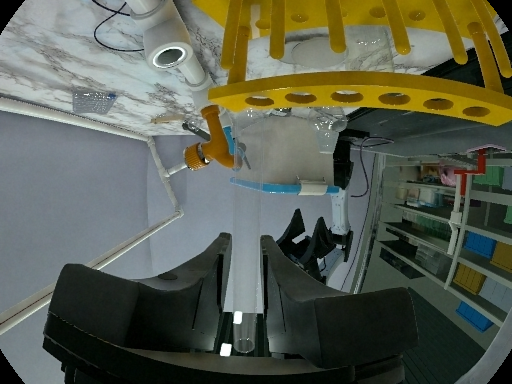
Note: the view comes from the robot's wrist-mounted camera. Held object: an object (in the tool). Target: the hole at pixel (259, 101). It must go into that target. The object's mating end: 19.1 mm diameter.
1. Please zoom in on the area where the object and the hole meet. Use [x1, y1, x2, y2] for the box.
[190, 60, 330, 200]
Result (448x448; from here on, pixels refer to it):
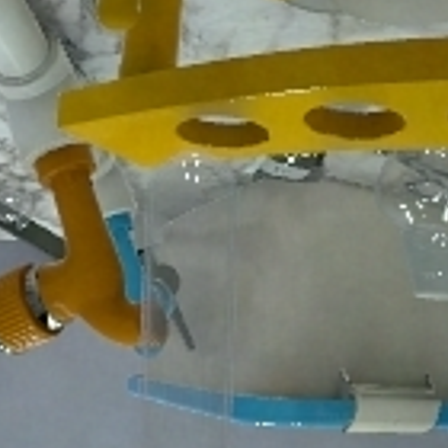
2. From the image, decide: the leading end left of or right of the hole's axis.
Left
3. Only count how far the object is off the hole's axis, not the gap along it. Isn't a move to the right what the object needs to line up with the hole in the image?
Yes
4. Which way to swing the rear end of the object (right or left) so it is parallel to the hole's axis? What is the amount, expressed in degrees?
Left, 1°
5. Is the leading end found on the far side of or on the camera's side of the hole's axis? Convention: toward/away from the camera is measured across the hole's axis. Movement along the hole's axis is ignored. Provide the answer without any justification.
Camera's side
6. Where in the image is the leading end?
(194, 153)
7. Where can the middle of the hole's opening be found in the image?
(222, 133)
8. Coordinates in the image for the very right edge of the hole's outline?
(269, 136)
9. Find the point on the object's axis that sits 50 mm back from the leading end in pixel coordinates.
(185, 386)
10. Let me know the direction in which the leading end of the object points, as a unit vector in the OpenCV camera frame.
[0.04, -0.99, -0.11]
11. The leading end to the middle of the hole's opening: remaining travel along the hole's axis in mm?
9.5 mm
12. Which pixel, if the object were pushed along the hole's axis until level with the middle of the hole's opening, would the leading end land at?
(197, 112)
